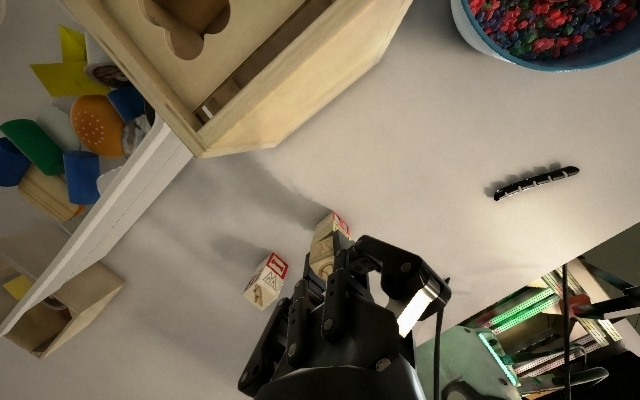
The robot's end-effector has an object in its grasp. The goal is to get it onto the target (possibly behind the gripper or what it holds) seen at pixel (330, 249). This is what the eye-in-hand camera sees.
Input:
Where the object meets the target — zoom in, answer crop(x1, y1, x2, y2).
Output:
crop(280, 210, 380, 310)
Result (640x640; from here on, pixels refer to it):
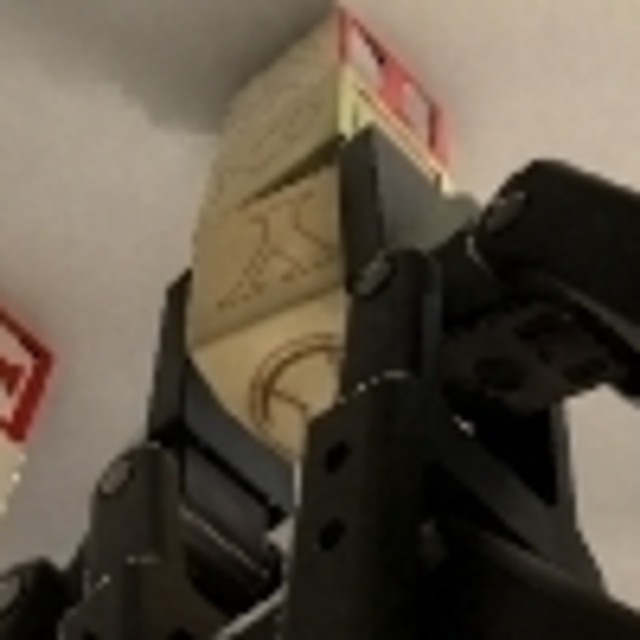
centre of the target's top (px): (324, 254)
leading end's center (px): (325, 259)
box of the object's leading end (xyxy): [194, 144, 455, 367]
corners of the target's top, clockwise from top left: (188, 244), (337, 129), (463, 264), (312, 372)
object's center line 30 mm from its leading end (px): (334, 387)
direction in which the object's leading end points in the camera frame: [0.01, -0.34, 0.94]
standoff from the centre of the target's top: 2.3 mm
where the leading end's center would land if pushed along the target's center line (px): (326, 252)
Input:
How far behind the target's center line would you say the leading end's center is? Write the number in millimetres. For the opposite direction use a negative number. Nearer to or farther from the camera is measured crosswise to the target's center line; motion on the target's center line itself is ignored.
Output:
-0.4
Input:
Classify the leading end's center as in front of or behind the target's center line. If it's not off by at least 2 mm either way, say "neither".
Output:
neither
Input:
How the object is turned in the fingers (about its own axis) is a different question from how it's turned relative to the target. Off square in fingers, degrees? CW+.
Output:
+16°
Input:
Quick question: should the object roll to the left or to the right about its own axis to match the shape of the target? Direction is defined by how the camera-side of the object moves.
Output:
left
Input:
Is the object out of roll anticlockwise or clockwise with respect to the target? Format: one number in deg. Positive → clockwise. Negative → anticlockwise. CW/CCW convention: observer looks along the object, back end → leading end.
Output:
14
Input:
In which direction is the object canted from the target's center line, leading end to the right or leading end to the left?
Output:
left
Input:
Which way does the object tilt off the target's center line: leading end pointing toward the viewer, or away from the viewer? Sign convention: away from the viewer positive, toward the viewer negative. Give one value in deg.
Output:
-3
